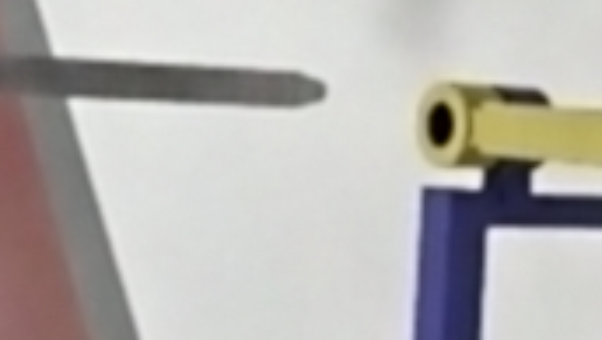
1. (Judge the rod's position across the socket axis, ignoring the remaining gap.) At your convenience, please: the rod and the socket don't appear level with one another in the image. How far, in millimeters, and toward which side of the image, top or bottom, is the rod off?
Toward the top, 4.5 mm
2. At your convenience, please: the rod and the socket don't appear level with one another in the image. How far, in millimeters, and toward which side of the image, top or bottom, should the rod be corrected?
Toward the bottom, 4.5 mm
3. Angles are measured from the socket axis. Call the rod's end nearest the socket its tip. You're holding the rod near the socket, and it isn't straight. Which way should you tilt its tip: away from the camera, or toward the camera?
toward
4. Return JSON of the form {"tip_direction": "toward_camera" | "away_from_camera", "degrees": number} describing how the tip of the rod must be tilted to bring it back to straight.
{"tip_direction": "toward_camera", "degrees": 4}
